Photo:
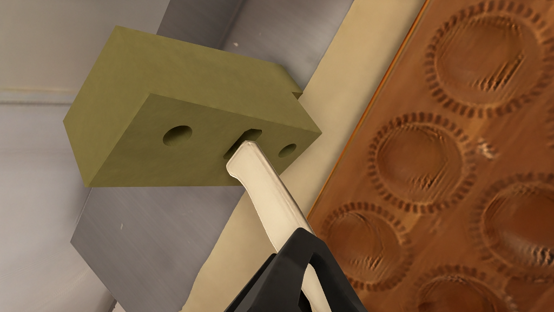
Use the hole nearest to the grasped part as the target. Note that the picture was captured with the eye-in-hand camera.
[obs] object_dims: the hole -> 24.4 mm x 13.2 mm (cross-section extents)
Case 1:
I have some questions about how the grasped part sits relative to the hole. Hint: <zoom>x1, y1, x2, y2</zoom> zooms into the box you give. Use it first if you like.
<zoom>170, 100, 340, 270</zoom>
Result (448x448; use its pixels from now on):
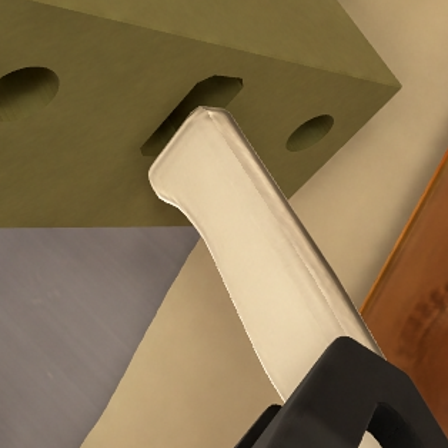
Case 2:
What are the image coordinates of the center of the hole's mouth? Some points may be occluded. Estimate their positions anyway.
(192,117)
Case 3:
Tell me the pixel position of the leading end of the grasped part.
(184,138)
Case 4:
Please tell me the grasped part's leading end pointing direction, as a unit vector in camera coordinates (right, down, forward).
[-0.47, -0.71, 0.52]
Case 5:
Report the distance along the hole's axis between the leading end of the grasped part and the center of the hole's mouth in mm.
2.0 mm
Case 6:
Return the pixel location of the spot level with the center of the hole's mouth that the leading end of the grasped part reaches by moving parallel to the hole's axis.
(179,130)
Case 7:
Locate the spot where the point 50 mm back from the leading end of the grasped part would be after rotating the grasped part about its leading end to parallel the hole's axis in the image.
(312,351)
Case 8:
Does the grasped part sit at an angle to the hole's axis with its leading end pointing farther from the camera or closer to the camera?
farther
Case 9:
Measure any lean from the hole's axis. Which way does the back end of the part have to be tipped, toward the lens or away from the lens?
Away from the lens
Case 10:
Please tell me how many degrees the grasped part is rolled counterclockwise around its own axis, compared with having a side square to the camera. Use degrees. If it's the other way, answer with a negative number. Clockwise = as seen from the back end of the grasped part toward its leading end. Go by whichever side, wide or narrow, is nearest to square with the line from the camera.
+35.4
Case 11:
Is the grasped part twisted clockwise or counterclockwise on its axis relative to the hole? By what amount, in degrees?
counterclockwise, 2.5°
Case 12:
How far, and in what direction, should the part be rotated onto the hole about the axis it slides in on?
2.5 degrees clockwise
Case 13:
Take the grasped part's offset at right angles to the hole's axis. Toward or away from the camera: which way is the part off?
Away from the camera
